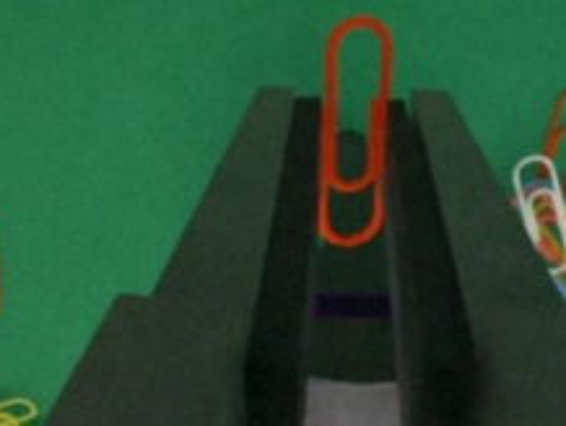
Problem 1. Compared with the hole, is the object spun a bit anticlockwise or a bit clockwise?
anticlockwise
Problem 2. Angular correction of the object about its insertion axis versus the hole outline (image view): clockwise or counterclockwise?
clockwise
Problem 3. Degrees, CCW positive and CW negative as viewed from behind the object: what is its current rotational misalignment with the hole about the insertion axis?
13°
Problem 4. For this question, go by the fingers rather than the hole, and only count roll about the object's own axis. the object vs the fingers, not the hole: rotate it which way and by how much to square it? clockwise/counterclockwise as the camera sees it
clockwise, 15°
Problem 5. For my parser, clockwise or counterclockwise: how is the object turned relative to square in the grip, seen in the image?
counterclockwise
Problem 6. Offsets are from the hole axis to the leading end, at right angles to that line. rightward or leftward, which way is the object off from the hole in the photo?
leftward
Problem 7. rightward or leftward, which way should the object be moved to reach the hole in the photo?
rightward
